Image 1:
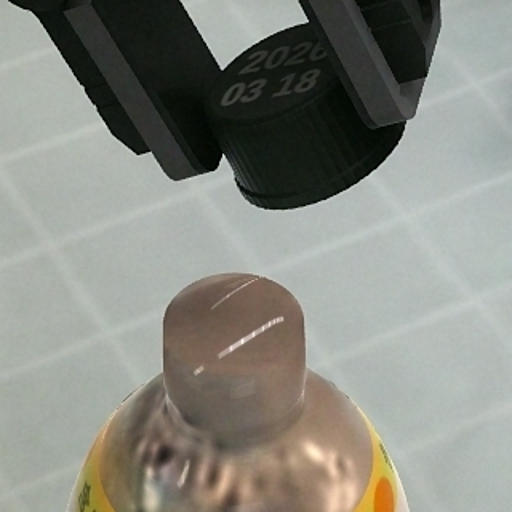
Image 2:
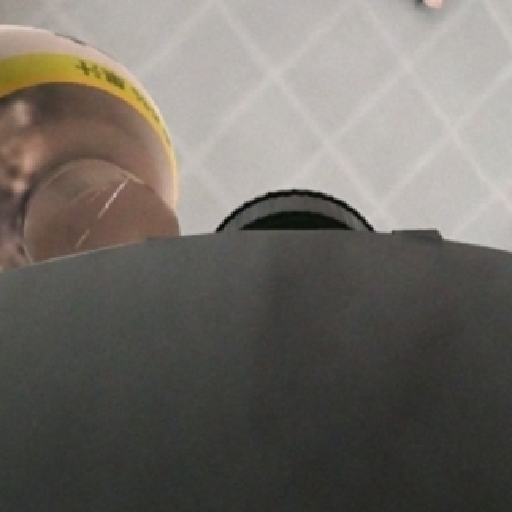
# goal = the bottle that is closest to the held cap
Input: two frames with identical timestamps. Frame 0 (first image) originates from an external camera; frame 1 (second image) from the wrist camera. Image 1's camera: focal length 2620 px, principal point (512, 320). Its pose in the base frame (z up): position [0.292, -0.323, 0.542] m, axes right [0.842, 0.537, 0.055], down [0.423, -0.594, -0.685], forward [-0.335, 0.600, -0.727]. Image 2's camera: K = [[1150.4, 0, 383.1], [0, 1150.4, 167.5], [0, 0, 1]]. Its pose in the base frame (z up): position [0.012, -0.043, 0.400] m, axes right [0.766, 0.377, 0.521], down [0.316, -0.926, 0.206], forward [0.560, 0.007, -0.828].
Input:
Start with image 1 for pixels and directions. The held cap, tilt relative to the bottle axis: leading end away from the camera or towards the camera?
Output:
towards

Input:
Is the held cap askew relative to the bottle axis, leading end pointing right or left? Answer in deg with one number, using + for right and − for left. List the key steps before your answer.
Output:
Leading end at (323, 150)
10 mm back along its center line: (297, 103)
If it were straight, that would be at (323, 105)
The difference has a component of 26.2 px left
At about 6.16 px/mm, that's 26.2 / 6.16 = 4.3 mm
Its rear end leans asin(4.3 / 10) = 25° that way, so its leading end points right
=> +25

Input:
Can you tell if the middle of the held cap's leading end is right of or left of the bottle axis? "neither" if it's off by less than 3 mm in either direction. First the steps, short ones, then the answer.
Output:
Leading end at (323, 150), bottle at (233, 323)
Gap along the axis ≈ 41.4 mm
Pushed straight on, it lands at (322, 322)
Its miss has a component of 89.1 px right
Scale that way ≈ 5.69 px/mm
Offset = 89.1 / 5.69 = 15.7 mm
=> right

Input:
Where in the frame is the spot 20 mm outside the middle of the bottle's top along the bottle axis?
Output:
(231, 243)

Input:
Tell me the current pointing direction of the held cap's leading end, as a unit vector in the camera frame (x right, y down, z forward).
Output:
[0.39, 0.73, 0.56]

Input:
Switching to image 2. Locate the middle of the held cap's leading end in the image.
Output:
(295, 282)

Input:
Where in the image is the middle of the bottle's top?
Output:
(116, 246)

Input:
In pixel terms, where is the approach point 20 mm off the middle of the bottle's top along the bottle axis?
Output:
(155, 277)

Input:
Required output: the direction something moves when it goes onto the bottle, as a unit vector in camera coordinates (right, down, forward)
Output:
[-0.52, -0.21, 0.83]

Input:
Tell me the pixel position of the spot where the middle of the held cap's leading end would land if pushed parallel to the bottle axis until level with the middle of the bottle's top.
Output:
(194, 219)
